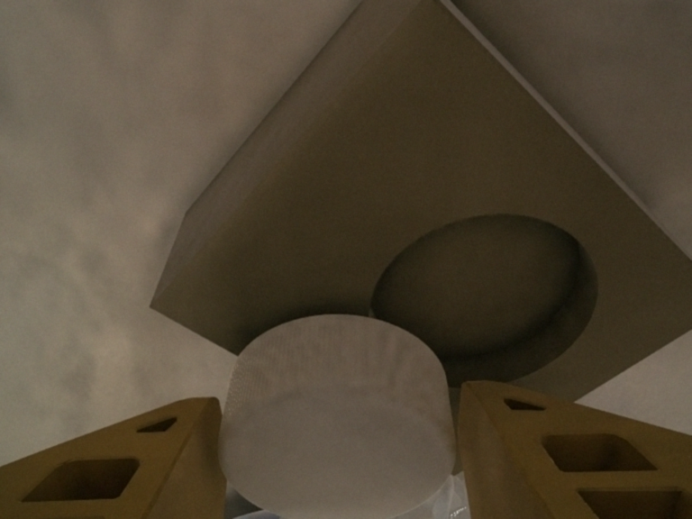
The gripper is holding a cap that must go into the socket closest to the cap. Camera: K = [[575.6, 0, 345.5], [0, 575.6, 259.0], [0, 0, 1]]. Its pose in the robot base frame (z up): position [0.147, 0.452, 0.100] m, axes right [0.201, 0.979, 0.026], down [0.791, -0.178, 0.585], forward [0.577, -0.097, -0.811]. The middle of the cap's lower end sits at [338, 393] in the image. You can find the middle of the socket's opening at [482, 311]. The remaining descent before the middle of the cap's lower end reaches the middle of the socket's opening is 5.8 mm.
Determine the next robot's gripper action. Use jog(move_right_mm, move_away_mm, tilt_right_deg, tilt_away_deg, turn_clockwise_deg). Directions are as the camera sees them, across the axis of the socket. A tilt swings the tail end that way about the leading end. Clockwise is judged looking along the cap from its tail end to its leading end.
jog(25.4, -8.2, 2, -1, 0)

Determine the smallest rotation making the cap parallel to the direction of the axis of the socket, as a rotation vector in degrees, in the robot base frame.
[-2, -1, 0]

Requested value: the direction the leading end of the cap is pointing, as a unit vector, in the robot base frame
[-0.01, 0.03, -1.00]

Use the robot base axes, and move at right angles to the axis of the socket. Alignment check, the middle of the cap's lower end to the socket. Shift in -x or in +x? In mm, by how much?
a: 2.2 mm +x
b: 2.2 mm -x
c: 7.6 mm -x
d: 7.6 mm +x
c
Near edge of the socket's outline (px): [477, 215]
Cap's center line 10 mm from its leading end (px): [337, 445]
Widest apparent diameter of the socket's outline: 232 px
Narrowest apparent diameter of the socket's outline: 169 px
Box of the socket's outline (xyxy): [369, 214, 597, 387]
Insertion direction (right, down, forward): [-0.03, -0.58, 0.81]
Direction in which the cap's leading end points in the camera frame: [0.00, -0.60, 0.80]
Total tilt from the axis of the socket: 2°
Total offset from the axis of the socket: 26.7 mm
